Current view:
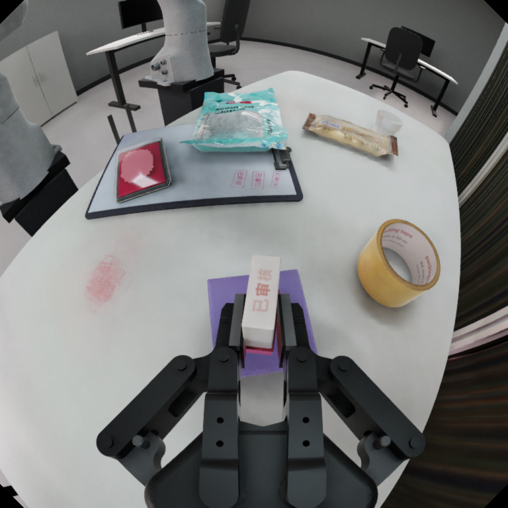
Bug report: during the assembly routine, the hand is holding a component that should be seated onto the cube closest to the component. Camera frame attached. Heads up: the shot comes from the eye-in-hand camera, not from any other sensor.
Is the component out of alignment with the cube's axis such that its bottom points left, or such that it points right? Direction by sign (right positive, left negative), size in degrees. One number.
4
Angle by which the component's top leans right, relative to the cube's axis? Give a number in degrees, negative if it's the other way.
-4
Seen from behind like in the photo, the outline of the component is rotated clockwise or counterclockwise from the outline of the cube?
clockwise
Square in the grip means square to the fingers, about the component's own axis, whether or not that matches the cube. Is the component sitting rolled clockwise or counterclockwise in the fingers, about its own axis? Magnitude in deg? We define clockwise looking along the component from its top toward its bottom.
Clockwise, 7 deg
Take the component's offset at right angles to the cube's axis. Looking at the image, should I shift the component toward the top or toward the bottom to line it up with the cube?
Shift it toward the top of the image.
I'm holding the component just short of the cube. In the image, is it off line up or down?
down
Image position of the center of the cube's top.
(261, 320)
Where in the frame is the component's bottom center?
(261, 325)
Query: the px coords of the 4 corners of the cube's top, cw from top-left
(206, 278), (298, 268), (320, 362), (216, 379)
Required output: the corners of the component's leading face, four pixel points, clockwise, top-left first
(251, 297), (277, 300), (271, 355), (243, 352)
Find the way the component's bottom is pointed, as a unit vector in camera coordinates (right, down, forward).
[0.02, 0.51, 0.86]
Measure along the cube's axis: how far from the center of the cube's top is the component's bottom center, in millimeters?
Can't tell exactly when looking along the axis: roughly 0 to 6 mm. A look from the side would help.
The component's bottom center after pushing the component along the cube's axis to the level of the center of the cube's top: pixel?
(260, 326)
